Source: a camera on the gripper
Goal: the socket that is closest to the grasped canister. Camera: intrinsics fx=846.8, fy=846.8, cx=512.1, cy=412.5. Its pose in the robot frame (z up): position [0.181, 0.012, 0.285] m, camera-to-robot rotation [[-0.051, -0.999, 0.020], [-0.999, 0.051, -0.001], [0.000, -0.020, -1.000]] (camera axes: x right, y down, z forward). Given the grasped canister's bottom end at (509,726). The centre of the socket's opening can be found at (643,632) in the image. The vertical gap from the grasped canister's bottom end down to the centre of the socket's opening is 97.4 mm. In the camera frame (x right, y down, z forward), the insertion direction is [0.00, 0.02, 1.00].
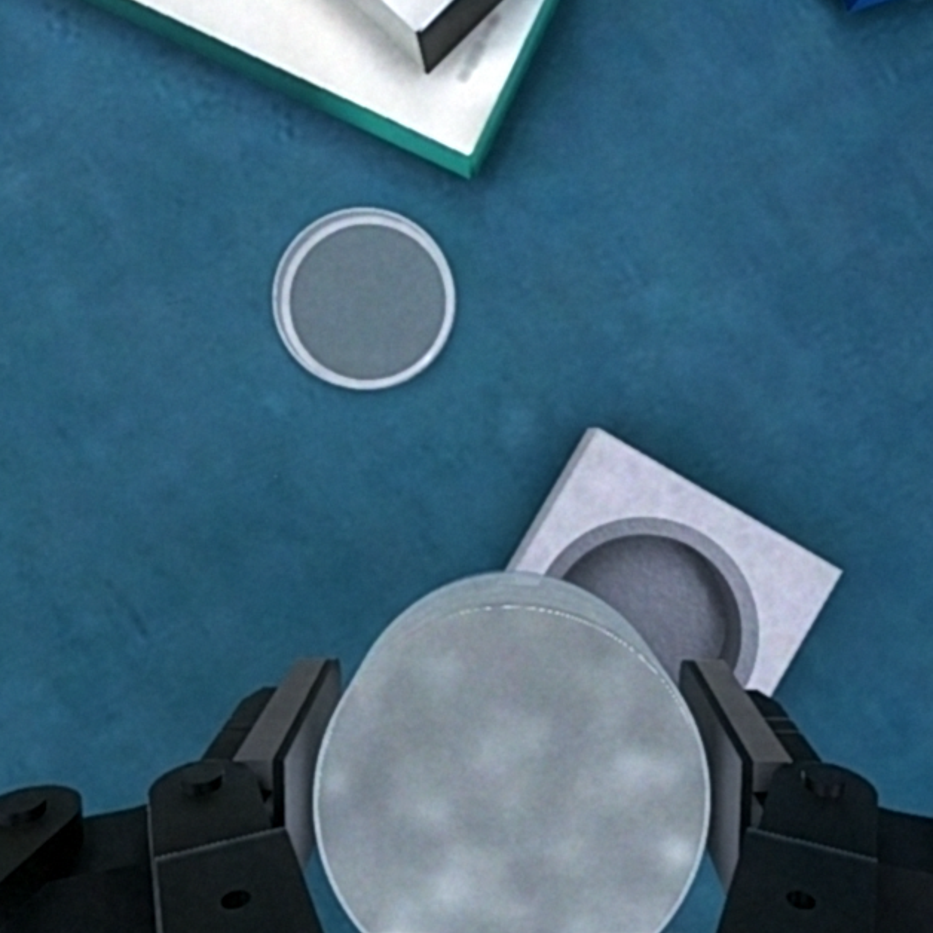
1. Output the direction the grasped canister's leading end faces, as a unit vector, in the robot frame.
[0.00, 0.02, -1.00]
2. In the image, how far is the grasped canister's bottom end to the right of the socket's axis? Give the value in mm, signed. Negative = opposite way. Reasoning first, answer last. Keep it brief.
Leading end at (509,726), socket at (643,632)
Gap along the axis ≈ 97.4 mm
Pushed straight in, it lands at (510,610)
Its miss has a component of 132.8 px to the left
Scale that way ≈ 3.4 px/mm
Offset = 132.8 / 3.4 = 39.1 mm
=> -39.1
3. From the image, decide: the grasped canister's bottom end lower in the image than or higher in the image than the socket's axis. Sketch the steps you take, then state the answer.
Leading end at (509,726), socket at (643,632)
Gap along the axis ≈ 97.4 mm
Pushed straight in, it lands at (510,610)
Its miss has a component of 22.0 px toward the top of the picture
Scale that way ≈ 3.42 px/mm
Offset = 22.0 / 3.42 = 6.4 mm
=> Higher
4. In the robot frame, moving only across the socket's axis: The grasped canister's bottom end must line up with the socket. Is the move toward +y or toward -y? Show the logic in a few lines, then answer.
Move to the right ≈ 39.0 mm, along [-0.05, -1.00, 0.00]
Move toward the bottom of the picture ≈ 6.4 mm, along [-1.00, 0.05, 0.00]
y: 39.0 × -1.0 + 6.4 × 0.05 = -38.7 mm
=> -y
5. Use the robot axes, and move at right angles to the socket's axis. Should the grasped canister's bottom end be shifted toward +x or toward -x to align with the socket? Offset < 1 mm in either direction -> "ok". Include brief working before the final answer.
Move to the right ≈ 39.0 mm, along [-0.05, -1.00, 0.00]
Move toward the bottom of the picture ≈ 6.4 mm, along [-1.00, 0.05, 0.00]
x: 39.0 × -0.05 + 6.4 × -1.0 = -8.4 mm
=> -x
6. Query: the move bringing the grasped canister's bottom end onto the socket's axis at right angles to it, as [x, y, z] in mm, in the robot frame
[-8.4, -38.6, 0.0]
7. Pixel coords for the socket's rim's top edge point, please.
(643,533)
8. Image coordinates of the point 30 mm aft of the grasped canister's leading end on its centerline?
(512,800)
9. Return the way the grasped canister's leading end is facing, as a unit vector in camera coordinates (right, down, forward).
[-0.02, 0.02, 1.00]
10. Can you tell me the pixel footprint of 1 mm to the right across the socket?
3.4
